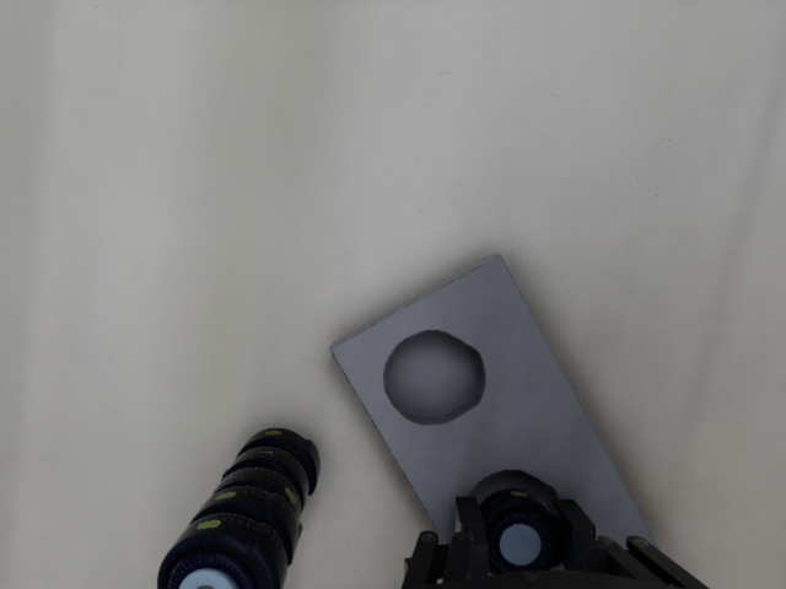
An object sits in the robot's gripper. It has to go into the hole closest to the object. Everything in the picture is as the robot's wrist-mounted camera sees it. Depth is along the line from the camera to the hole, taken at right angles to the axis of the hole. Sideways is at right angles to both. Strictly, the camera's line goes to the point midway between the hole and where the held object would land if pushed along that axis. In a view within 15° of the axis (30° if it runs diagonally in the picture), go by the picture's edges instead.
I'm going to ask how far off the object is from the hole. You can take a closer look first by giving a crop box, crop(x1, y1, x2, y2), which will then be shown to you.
crop(420, 399, 610, 589)
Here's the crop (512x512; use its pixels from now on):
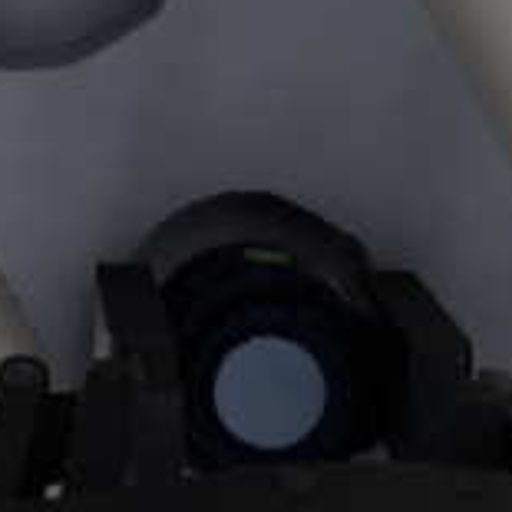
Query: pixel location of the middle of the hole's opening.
(248, 311)
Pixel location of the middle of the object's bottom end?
(255, 348)
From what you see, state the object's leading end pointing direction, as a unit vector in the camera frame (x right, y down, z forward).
[0.02, 0.00, 1.00]
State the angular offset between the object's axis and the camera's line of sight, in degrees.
26.6°
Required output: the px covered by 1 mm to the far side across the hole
6.9
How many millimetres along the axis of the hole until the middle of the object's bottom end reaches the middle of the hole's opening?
3.3 mm
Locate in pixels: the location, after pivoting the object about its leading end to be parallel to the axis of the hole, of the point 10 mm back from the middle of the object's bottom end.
(273, 395)
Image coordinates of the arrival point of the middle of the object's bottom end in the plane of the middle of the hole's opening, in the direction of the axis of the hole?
(250, 334)
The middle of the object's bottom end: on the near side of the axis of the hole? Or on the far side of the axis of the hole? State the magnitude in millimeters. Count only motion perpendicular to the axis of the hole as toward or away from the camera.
Far side, 3.2 mm
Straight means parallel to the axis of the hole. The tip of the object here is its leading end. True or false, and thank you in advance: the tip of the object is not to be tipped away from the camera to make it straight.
True
